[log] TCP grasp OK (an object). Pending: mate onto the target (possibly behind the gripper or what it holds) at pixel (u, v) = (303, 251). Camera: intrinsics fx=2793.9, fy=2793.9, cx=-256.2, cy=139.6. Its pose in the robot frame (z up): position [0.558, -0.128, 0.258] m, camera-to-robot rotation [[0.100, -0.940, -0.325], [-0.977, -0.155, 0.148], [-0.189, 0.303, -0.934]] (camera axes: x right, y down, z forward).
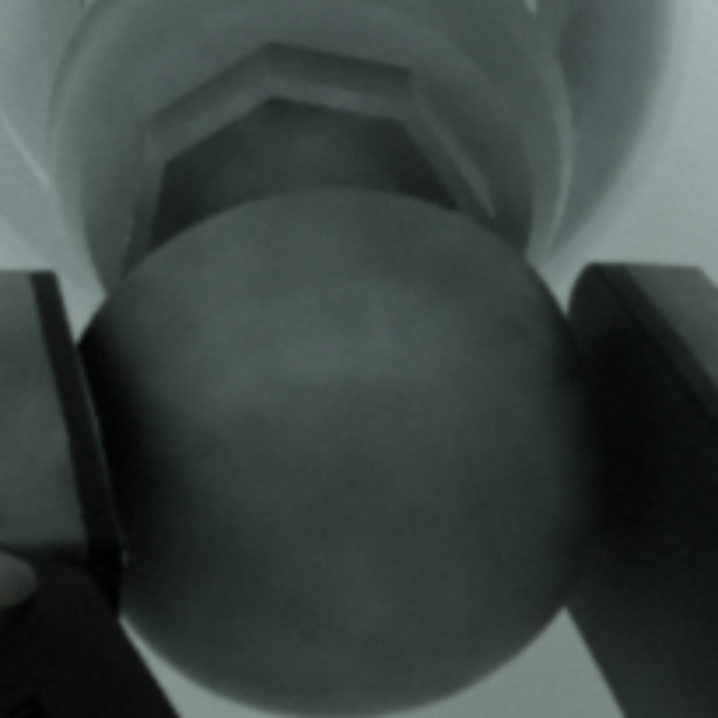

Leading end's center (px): (318, 425)
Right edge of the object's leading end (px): (583, 406)
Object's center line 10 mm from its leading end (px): (350, 517)
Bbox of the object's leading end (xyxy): [56, 190, 583, 641]
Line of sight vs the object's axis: 32.6°
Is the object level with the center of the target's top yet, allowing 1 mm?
No
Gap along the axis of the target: 25.4 mm
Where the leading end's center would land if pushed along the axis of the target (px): (317, 275)
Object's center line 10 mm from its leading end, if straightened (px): (318, 496)
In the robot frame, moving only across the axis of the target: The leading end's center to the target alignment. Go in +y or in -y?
+y
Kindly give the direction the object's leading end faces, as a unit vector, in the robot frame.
[0.10, 0.19, -0.98]
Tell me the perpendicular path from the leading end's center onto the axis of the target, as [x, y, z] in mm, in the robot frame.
[1.6, 1.2, 0.0]
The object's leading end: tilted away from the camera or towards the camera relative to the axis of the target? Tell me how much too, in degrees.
7.8° towards
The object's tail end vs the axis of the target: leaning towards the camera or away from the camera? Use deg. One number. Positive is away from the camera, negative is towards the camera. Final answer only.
7.8
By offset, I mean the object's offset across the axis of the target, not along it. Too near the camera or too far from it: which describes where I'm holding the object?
Too far from it.
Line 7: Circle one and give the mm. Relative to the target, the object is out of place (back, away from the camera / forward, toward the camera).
Back, away from the camera, 1.7 mm
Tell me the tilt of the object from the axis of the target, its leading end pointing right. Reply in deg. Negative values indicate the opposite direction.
-9.8
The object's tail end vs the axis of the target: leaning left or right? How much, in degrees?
9.8° right
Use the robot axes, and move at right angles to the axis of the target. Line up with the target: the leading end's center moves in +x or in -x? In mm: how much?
1.6 mm +x
